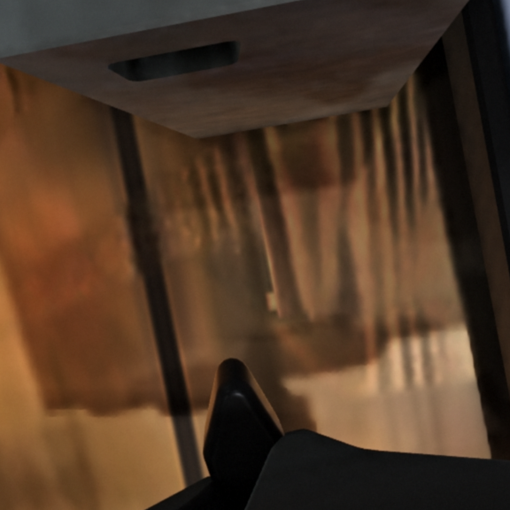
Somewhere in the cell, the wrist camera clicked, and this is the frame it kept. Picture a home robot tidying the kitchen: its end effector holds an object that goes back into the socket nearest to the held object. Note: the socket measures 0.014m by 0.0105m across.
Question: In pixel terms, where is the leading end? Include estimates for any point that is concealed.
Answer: (228,366)
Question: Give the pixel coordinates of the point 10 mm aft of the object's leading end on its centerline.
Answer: (247,448)
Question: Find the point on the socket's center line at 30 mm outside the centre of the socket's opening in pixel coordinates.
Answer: (226,335)
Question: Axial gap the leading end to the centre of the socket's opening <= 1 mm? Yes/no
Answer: no
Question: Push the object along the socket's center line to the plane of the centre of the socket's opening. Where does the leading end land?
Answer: (176,53)
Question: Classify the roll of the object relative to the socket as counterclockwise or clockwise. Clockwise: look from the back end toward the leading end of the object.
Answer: clockwise
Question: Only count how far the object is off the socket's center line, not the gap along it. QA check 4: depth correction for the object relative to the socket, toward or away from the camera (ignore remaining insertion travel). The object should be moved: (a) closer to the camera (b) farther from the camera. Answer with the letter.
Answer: b
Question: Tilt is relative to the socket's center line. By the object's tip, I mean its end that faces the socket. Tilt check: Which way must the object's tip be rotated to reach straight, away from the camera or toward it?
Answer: The tip must be rotated 8° away from the camera.
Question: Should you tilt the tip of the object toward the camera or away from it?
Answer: away
